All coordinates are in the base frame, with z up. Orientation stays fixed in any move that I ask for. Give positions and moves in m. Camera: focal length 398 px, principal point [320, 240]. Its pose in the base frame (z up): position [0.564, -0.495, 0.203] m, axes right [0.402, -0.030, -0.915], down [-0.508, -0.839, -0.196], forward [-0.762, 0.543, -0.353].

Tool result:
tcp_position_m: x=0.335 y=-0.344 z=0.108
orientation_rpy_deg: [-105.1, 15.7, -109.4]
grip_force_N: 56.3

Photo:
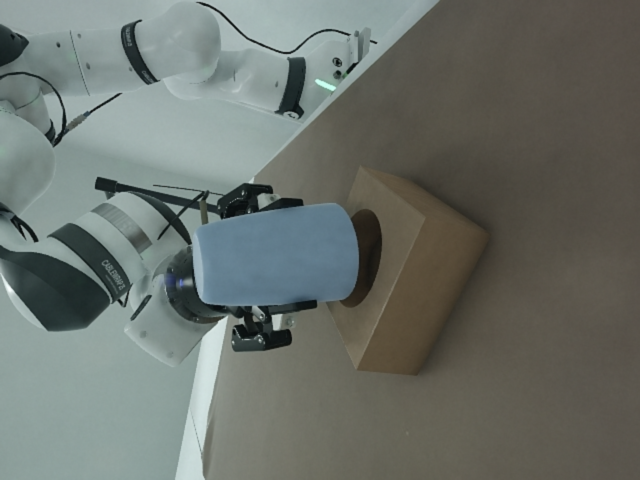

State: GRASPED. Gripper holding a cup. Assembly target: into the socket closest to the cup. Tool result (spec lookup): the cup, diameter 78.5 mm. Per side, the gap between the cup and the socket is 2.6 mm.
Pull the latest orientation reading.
[-105.1, 15.7, -109.4]

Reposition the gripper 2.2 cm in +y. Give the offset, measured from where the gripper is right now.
x=0.000 y=0.022 z=0.000
